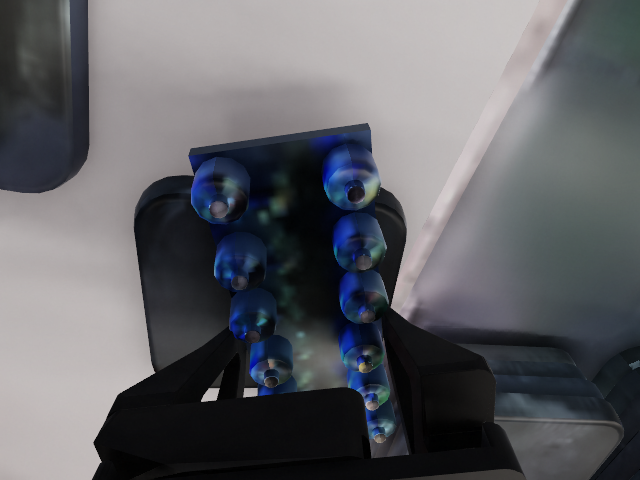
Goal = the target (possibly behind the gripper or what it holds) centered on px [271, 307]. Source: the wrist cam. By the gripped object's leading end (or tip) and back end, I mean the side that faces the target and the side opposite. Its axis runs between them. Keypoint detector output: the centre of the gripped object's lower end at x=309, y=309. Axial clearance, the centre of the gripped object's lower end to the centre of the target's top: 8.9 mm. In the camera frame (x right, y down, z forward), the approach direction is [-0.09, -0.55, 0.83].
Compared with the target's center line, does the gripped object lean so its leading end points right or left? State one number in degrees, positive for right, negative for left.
0
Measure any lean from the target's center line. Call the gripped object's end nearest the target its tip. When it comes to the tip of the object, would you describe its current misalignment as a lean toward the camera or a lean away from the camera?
Toward
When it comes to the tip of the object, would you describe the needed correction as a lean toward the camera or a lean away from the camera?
Away
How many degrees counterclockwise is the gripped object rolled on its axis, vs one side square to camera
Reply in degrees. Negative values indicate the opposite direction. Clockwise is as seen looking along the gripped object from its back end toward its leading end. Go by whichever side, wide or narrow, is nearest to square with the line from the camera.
+3
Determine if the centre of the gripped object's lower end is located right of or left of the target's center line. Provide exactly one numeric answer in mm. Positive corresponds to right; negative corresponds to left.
+17.5
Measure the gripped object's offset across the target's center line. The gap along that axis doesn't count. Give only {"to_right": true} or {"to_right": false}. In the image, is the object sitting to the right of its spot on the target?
{"to_right": true}
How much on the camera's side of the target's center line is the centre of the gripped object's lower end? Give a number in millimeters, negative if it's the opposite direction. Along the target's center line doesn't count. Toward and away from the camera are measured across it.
+4.8
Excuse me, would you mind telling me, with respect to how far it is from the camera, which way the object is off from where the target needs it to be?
Too near the camera
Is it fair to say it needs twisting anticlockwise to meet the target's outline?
No
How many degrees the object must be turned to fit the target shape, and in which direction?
12° clockwise
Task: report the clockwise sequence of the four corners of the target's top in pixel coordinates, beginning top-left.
x=127, y=191, x=416, y=203, x=373, y=388, x=154, y=390
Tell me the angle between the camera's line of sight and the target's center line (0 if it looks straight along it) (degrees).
41°
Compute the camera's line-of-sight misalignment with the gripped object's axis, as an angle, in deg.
44°
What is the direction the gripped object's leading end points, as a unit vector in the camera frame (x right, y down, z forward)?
[-0.09, -0.58, 0.81]
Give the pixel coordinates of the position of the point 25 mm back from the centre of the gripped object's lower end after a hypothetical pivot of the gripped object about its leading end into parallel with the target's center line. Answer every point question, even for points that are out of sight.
x=314, y=350
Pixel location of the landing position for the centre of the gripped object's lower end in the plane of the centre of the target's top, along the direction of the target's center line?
x=308, y=296
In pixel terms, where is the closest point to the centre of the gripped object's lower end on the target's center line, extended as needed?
x=271, y=320
